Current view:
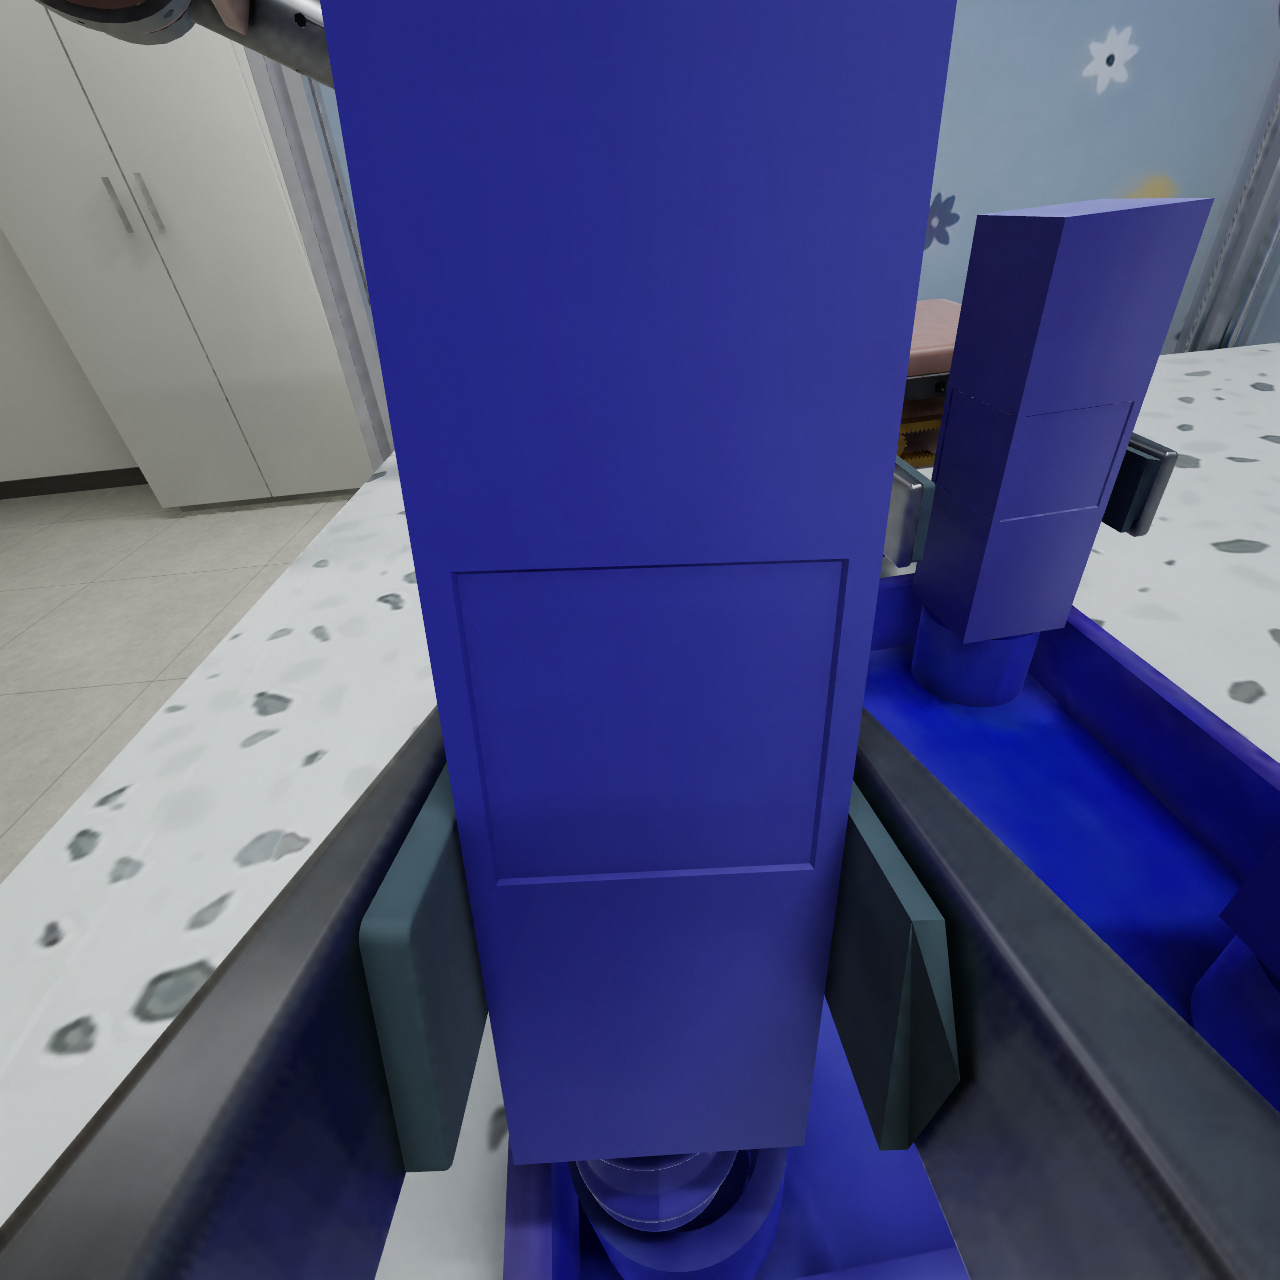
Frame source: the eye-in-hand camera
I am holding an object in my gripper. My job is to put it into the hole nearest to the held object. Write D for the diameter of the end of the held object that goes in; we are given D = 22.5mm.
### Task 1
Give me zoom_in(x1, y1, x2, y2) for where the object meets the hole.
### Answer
zoom_in(330, 570, 1040, 1280)
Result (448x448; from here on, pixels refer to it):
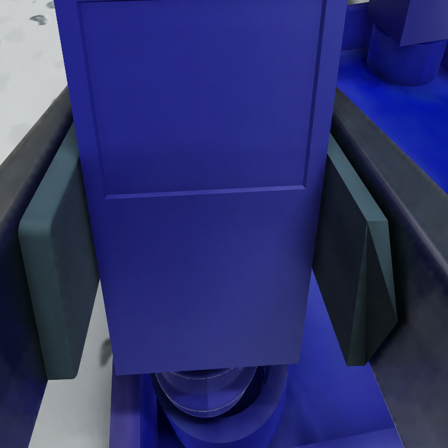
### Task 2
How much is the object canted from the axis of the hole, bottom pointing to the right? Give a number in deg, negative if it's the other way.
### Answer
-7
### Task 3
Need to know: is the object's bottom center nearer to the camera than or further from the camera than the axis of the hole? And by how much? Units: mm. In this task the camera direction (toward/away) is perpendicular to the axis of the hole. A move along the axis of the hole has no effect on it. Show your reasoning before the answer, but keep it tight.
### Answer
Bottom at [203, 361], hole at [217, 346]
Gap along the axis ≈ 4.2 mm
Pushed straight in, it lands at [205, 367]
Its miss has a component of 16.9 px nearer to the camera
Scale that way ≈ 5.21 px/mm
Offset = 16.9 / 5.21 = 3.2 mm
So: Nearer, 3.2 mm
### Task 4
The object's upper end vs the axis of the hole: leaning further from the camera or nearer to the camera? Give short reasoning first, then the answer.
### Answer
Bottom at [203, 361]
50 mm back along its center line: [200, 185]
If it were straight, that would be at [174, 243]
The difference has a component of 54.4 px further from the camera
At about 5.67 px/mm, that's 54.4 / 5.67 = 9.6 mm
Its upper end leans asin(9.6 / 50) = 11° that way, so its bottom points nearer to the camera
So: Further
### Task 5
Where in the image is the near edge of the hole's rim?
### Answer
[233, 416]
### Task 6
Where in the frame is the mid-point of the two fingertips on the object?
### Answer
[197, 110]
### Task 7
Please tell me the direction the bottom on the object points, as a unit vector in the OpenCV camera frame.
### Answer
[0.02, 0.92, 0.39]
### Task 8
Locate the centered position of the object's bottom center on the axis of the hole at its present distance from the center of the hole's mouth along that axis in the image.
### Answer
[216, 339]
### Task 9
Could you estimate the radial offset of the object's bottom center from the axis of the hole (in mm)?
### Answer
4.9 mm
